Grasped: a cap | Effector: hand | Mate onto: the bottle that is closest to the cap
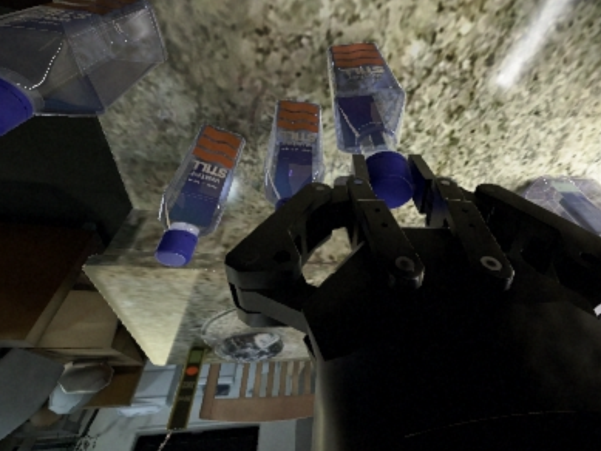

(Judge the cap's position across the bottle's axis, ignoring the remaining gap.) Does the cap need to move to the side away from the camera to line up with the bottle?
Yes
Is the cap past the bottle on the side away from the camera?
No
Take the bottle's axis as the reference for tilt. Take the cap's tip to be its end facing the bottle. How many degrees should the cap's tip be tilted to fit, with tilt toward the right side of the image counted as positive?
-5.0°
